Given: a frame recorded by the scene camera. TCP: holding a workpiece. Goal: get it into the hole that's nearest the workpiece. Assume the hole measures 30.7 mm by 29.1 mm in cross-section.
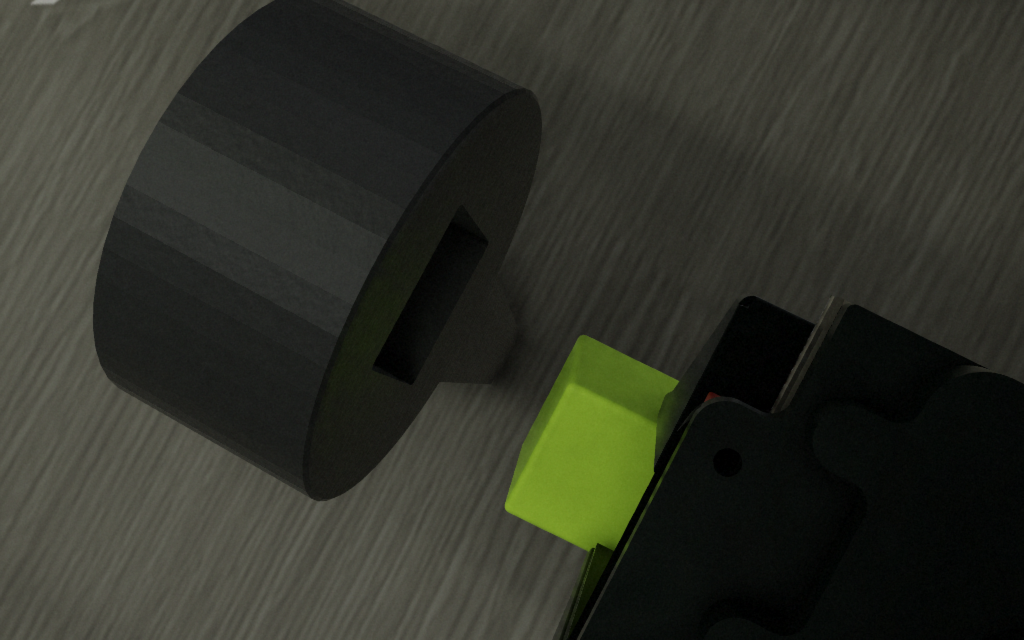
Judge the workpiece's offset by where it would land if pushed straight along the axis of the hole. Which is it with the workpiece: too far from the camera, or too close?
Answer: Too far from the camera, 1.2 mm.
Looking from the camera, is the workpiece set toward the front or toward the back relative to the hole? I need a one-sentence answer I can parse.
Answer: It is set toward the back.
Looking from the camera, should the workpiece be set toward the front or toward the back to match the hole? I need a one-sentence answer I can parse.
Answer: It should be set toward the front.
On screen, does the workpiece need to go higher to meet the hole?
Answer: Yes
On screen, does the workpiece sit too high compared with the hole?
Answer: No
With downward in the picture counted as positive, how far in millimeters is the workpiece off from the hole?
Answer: +8.6 mm
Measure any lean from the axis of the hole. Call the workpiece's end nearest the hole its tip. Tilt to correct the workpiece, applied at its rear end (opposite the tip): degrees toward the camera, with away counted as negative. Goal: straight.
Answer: 11°
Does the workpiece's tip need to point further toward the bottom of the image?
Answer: No
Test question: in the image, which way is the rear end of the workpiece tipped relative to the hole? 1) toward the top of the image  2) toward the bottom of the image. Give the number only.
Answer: 1
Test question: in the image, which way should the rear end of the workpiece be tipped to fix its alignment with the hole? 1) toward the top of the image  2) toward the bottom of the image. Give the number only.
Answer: 2
